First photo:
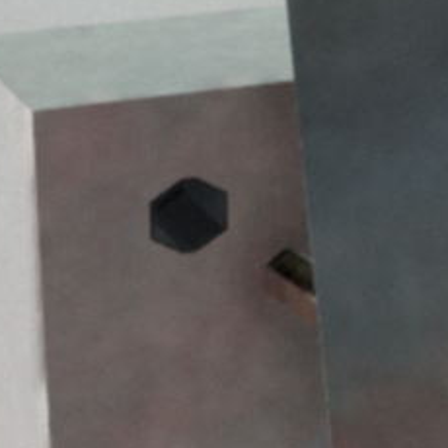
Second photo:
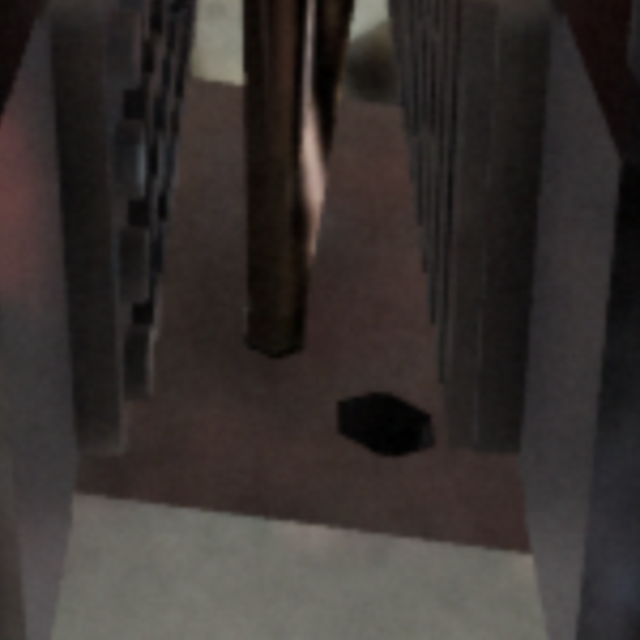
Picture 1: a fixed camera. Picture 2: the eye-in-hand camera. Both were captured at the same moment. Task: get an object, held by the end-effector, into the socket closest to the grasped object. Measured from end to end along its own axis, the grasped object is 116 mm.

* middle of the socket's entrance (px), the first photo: (189, 215)
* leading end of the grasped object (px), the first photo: (286, 274)
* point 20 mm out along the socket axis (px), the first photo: (271, 289)
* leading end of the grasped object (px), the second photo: (274, 339)
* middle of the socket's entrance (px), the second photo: (385, 423)
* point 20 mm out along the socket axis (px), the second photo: (433, 204)
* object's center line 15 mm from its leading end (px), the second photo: (281, 178)
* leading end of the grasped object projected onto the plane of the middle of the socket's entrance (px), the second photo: (272, 354)
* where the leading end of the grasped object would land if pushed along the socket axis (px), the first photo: (280, 268)
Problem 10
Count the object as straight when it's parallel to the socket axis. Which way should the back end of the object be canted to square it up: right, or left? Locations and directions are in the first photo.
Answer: It should be canted left.
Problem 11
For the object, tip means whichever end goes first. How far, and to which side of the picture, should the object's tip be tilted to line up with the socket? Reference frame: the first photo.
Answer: 7° to the right
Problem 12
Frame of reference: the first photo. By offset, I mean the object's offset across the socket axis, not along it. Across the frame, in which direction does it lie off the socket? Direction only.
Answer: right
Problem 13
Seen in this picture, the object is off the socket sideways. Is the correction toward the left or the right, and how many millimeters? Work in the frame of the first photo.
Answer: Toward the left, 9.2 mm
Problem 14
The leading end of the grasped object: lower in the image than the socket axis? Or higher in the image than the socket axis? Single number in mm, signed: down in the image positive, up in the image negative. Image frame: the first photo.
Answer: 6.3
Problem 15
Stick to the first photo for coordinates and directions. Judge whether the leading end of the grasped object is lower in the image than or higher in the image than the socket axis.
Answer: lower
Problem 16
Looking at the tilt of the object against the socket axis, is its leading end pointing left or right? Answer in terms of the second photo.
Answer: right
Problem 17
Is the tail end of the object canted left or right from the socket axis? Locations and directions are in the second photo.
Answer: left
